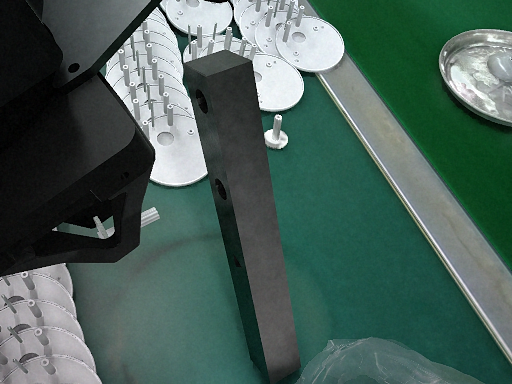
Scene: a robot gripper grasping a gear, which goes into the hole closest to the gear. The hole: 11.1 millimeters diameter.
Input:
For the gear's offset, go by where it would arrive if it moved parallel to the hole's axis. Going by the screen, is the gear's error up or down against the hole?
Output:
The error is up on the screen.

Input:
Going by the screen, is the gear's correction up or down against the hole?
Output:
The correction is down on the screen.

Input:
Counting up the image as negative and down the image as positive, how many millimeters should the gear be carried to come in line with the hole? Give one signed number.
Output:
+2 mm

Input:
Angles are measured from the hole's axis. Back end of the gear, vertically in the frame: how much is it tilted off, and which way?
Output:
2.8°, down

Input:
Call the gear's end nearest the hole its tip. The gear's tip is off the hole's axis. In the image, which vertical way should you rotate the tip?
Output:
Down

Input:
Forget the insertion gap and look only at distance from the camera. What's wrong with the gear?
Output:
Too far from the camera.

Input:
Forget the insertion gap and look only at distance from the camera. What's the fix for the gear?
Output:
Move it toward the camera.

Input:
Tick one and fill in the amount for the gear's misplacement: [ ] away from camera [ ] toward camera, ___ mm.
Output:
Away from camera, 3 mm
